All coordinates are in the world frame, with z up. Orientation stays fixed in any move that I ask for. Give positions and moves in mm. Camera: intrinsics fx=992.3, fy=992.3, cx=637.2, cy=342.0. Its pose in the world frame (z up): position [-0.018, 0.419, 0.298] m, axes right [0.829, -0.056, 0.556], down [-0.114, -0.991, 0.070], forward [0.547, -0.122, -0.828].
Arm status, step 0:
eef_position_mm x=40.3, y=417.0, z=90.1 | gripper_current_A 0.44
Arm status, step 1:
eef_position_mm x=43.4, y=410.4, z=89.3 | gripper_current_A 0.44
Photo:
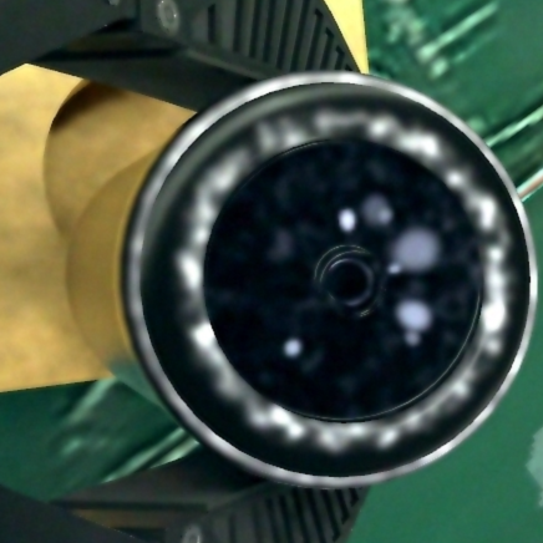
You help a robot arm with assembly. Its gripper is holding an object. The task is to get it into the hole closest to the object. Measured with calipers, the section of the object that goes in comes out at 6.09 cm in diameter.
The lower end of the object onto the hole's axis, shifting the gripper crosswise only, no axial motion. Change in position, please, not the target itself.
x=-0.1, y=22.8, z=0.0
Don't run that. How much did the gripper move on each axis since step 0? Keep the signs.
x=3.1, y=-6.6, z=-0.8
